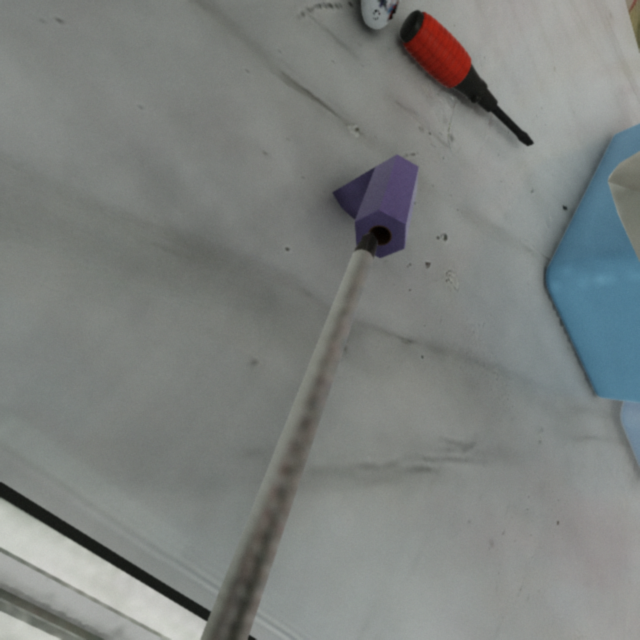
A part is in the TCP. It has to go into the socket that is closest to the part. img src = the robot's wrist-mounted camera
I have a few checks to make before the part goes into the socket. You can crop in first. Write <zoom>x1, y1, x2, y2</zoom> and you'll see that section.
<zoom>300, 160, 420, 280</zoom>
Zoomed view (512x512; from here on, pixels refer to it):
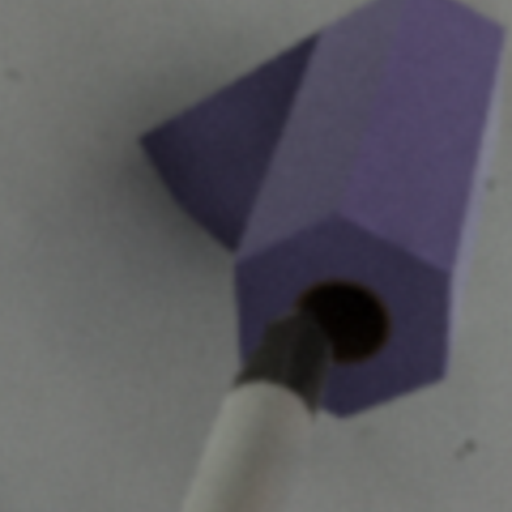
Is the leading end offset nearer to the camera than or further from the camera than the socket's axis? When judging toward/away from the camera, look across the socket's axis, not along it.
nearer
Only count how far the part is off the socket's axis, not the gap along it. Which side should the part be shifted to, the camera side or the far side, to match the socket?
The far side, 3.3 mm.
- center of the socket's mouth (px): (340, 322)
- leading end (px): (305, 313)
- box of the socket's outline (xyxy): [295, 283, 386, 360]
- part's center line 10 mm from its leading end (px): (273, 400)
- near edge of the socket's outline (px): (352, 285)
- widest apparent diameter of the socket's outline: 91 px
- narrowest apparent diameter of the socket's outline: 75 px
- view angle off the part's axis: 36°
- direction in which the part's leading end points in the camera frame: [0.30, -0.72, 0.62]
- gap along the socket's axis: 4.5 mm
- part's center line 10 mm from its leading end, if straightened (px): (277, 402)
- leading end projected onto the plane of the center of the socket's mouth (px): (317, 276)
